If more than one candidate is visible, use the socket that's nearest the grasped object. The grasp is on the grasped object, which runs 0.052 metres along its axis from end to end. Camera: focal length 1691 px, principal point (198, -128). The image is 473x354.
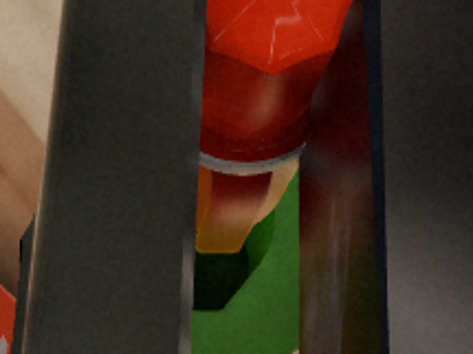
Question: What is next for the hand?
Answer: It's lined up and straight, so slide it straight in.
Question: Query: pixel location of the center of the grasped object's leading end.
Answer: (216, 170)
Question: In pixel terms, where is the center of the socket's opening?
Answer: (200, 226)
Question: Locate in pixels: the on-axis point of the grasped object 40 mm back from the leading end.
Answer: (252, 55)
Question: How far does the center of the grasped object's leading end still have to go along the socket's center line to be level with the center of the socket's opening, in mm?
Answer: Can't tell exactly from nearly end-on: probably 15 to 32 mm. A side view would settle it.
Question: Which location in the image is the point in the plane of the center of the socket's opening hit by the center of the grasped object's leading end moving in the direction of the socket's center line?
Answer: (200, 224)
